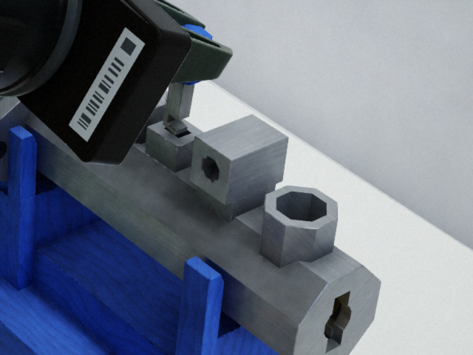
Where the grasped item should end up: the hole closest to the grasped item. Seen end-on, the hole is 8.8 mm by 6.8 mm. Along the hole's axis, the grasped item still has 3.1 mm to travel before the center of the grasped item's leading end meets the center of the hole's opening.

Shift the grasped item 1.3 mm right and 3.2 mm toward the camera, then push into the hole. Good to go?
Not yet. That move goes the wrong way. Tilt the grasped item's rear end 3 degrees left and 7 degrees away from the camera, pivoting on its bottom. Twist it 2 degrees counterclockwise, as seen from its rear end. Move the grasped item 1.3 mm right and 3.2 mm away from the camera. Then push it straight in.

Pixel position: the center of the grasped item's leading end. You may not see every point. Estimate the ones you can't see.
[174, 127]

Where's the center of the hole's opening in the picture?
[177, 130]

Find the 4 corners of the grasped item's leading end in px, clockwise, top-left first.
[161, 124], [174, 119], [187, 131], [174, 135]

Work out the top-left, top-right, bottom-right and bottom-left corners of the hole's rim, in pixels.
[163, 128], [176, 123], [191, 133], [178, 138]

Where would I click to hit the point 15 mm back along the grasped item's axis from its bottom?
[179, 96]

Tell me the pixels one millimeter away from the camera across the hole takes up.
1.4

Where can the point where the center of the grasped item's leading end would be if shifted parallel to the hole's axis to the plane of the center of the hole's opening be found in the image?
[173, 134]

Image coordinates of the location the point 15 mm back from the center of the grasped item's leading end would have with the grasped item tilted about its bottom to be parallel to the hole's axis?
[177, 93]

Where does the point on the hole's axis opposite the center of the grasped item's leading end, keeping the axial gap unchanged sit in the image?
[178, 123]
